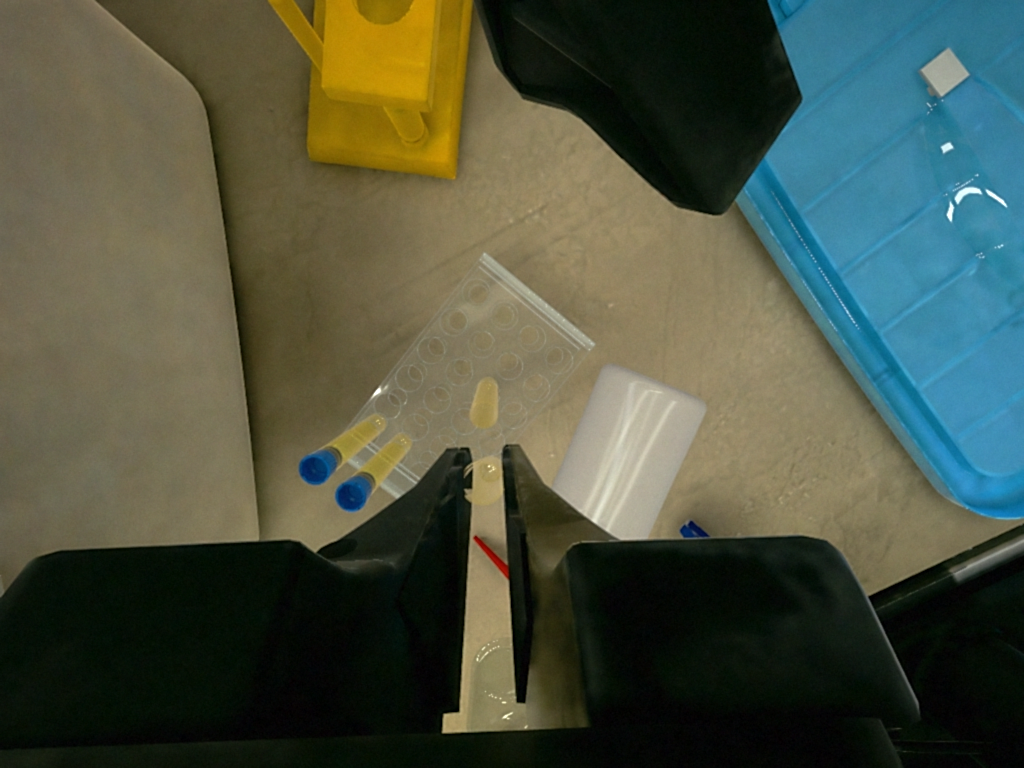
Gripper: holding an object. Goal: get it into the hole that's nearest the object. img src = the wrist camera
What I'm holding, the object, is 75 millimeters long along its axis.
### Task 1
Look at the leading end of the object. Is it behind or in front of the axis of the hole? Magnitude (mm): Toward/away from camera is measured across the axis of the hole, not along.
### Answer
in front, 2.5 mm

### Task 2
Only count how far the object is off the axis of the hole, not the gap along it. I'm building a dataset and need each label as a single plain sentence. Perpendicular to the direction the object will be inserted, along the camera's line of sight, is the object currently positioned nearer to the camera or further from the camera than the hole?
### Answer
It is positioned nearer to the camera.

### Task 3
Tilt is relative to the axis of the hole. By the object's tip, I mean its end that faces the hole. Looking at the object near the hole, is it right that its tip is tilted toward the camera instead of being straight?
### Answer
No

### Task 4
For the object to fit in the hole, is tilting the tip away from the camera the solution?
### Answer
No

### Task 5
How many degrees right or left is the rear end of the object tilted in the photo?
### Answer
1.6° left.

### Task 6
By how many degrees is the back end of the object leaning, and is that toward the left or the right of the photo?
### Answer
1.6°, toward the left.
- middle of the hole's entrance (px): (491, 442)
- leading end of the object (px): (490, 469)
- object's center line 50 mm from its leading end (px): (486, 476)
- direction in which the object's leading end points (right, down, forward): [-0.01, 0.13, 0.99]
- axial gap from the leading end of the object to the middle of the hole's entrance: 50.9 mm
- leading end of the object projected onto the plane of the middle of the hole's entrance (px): (492, 438)
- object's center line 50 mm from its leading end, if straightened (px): (488, 519)
